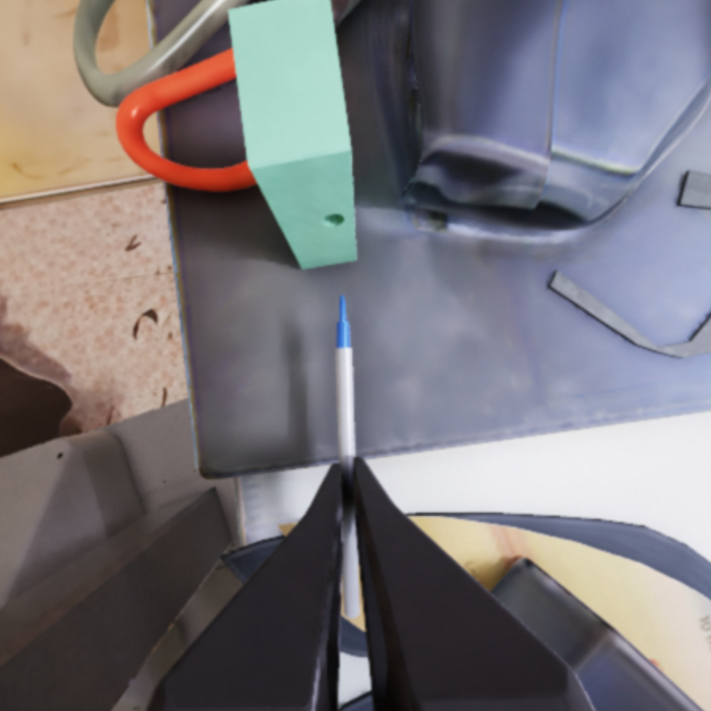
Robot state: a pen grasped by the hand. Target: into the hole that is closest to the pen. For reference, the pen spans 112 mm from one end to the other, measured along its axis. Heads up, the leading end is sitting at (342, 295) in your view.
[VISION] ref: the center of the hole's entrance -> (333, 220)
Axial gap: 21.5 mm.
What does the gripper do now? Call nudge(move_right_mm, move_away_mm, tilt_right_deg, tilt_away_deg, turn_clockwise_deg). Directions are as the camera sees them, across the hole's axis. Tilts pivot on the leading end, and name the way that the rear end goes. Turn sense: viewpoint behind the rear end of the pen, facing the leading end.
nudge(0.4, -9.1, 6, -4, 0)
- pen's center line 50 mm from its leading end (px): (346, 440)
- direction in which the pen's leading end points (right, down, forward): [-0.03, -1.00, -0.04]
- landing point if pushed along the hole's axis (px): (333, 234)
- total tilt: 8°
